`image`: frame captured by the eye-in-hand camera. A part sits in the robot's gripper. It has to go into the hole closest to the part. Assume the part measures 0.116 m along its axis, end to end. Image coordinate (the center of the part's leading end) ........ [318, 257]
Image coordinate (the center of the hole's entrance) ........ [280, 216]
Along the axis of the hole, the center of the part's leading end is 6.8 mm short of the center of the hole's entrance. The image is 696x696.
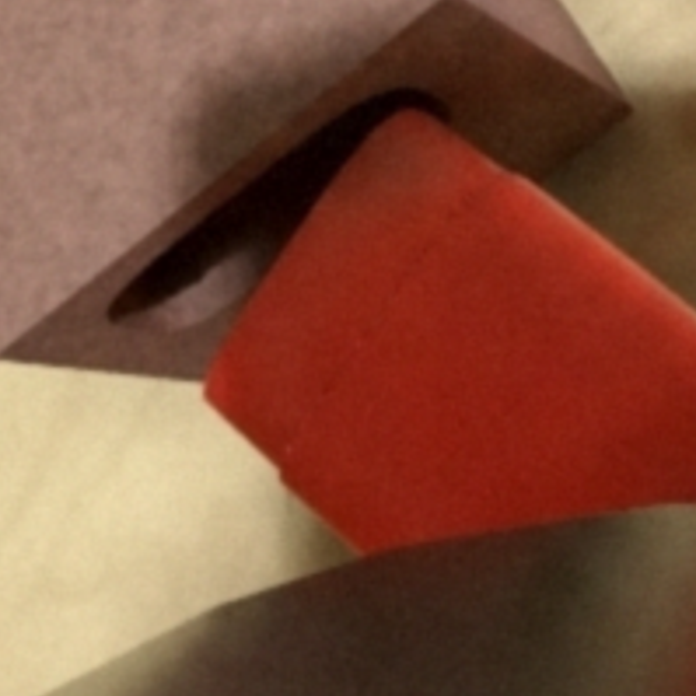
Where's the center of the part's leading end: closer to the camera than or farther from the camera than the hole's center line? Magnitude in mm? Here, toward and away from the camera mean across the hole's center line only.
Closer, 0.2 mm
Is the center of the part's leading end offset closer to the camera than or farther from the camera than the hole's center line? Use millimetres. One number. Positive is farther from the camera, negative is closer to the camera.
-0.2
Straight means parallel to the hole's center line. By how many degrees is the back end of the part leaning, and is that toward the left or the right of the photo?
18°, toward the right.
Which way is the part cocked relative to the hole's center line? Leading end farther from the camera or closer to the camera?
Farther
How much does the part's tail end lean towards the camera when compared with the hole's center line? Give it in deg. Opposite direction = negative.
3
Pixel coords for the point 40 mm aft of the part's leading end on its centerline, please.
[591, 488]
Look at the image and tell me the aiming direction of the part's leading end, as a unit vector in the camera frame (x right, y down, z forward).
[-0.72, -0.56, 0.41]
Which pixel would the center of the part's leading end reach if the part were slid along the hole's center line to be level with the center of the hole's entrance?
[291, 209]
